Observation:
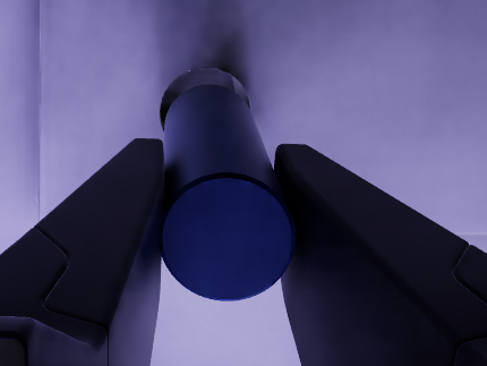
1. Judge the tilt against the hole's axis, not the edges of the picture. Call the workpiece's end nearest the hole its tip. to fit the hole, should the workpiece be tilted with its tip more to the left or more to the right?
left
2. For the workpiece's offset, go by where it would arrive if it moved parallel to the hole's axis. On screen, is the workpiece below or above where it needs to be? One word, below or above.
below
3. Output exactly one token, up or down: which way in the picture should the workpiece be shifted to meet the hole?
up
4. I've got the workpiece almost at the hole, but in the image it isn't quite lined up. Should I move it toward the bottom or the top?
top
